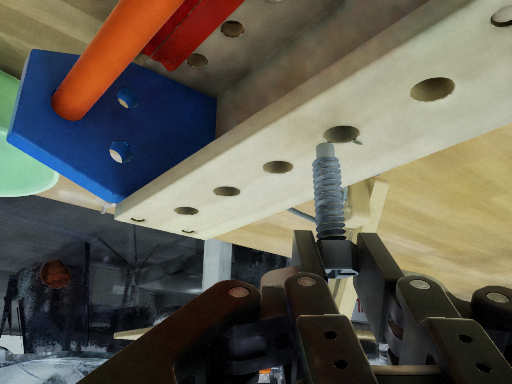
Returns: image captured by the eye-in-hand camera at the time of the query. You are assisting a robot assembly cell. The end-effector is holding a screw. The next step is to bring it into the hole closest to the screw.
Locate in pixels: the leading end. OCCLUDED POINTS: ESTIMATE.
(324, 146)
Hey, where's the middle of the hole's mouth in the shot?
(341, 134)
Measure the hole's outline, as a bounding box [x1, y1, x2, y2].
[323, 125, 359, 143]
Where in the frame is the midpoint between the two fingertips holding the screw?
(332, 256)
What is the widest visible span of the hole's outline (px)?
36 px
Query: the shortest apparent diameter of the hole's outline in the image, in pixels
17 px
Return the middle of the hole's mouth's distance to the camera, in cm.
19.3 cm
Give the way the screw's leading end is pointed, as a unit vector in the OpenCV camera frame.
[-0.01, -0.93, 0.37]
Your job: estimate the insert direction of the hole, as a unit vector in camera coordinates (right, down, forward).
[0.01, -0.92, 0.38]
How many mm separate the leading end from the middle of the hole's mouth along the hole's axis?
6.1 mm
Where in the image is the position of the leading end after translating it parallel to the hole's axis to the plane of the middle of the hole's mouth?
(324, 132)
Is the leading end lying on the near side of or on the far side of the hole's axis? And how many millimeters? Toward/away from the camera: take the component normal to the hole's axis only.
Near side, 2.9 mm
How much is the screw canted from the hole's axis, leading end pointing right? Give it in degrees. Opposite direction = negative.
-0.9
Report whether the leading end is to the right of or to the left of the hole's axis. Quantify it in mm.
Left, 6.8 mm
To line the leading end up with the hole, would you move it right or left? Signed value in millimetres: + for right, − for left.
6.8
